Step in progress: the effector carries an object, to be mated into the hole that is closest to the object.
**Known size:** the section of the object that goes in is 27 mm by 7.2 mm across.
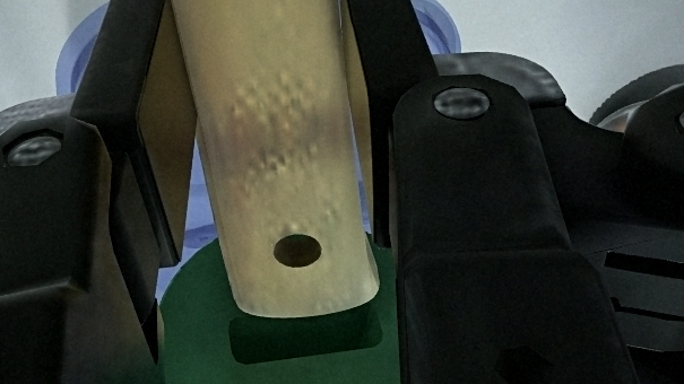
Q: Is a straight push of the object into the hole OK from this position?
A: Not yet. Swing the object's tail end 11.7° right and 4.5° closer to the camera, pivoting on its leading end. Turn it 8.2° counterclockwise, as seen from its tail end. Then guide it straight in.
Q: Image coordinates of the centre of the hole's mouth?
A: (306, 332)
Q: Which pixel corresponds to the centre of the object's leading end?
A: (310, 305)
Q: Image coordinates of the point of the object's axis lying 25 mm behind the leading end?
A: (294, 212)
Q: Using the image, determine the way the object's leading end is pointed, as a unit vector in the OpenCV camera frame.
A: [0.13, 0.74, 0.66]
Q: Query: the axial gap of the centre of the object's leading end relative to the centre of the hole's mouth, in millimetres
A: 8.7
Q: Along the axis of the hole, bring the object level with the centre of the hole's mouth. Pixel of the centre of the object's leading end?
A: (306, 329)
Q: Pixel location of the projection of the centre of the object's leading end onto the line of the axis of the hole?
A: (309, 308)
